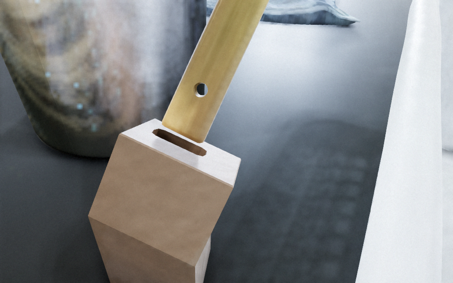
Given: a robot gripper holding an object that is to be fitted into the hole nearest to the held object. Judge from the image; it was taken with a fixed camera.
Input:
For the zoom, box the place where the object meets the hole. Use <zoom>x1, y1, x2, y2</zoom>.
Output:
<zoom>30, 0, 290, 260</zoom>
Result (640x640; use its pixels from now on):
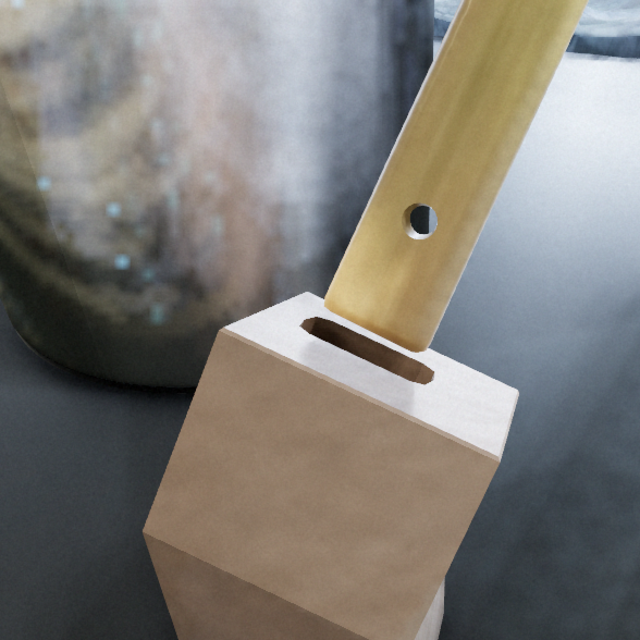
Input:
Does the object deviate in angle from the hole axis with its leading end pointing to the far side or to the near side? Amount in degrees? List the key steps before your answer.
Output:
If it were straight, the object would be seen about 75° from end-on
It's seen about 75° from end-on
Its tail end leans 75 - 75 = 0°
Answer: 0°
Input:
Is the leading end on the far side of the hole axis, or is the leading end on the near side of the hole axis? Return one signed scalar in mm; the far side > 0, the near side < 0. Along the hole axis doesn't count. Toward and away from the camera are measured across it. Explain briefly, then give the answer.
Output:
Leading end at (372, 331), hole at (369, 349)
Gap along the axis ≈ 4.2 mm
Pushed straight in, it lands at (363, 354)
Its miss has a component of 6.5 px to the near side
Scale that way ≈ 1.7 px/mm
Offset = 6.5 / 1.7 = 3.8 mm
Answer: -3.8
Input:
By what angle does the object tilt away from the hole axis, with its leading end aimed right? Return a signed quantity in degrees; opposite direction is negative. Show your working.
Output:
Leading end at (372, 331)
50 mm back along its center line: (505, 41)
If it were straight, that would be at (498, 37)
The difference has a component of 7.7 px right
At about 6.67 px/mm, that's 7.7 / 6.67 = 1.2 mm
Its tail end leans asin(1.2 / 50) = 1° that way, so its leading end points left
Answer: -1
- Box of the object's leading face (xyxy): [321, 305, 423, 358]
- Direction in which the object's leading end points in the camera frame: [-0.43, 0.88, 0.22]
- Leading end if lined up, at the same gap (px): (378, 327)
